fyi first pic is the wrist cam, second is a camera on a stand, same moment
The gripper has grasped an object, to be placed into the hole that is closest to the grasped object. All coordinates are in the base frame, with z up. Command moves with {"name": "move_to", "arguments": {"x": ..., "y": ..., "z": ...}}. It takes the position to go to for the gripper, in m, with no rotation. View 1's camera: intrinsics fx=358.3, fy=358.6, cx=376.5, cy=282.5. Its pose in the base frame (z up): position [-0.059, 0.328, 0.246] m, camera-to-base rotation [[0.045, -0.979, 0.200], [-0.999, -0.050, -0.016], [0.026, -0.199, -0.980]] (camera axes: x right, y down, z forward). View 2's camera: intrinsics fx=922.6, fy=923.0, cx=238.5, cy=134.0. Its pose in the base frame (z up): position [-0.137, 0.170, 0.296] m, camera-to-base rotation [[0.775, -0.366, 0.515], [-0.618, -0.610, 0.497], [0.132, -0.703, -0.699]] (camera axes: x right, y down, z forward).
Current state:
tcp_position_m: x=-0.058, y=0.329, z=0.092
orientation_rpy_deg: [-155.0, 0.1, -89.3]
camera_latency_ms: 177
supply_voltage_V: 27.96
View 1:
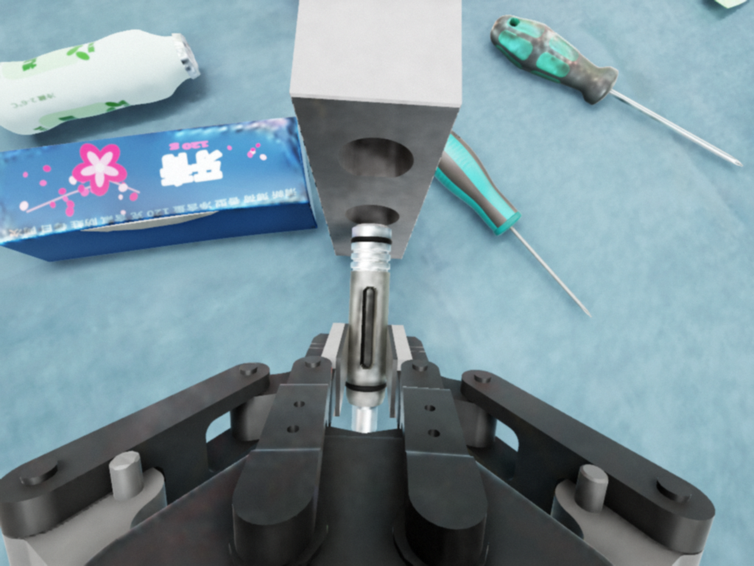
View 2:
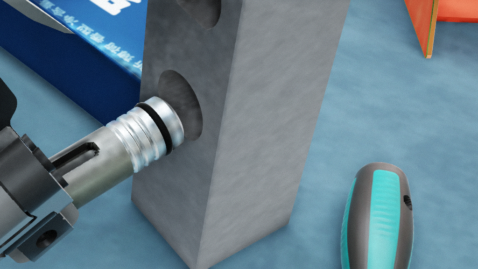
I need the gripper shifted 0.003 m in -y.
{"name": "move_to", "arguments": {"x": -0.058, "y": 0.326, "z": 0.092}}

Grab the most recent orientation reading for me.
[-155.0, 0.1, -89.3]

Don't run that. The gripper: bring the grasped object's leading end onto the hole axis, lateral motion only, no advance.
{"name": "move_to", "arguments": {"x": -0.058, "y": 0.329, "z": 0.096}}
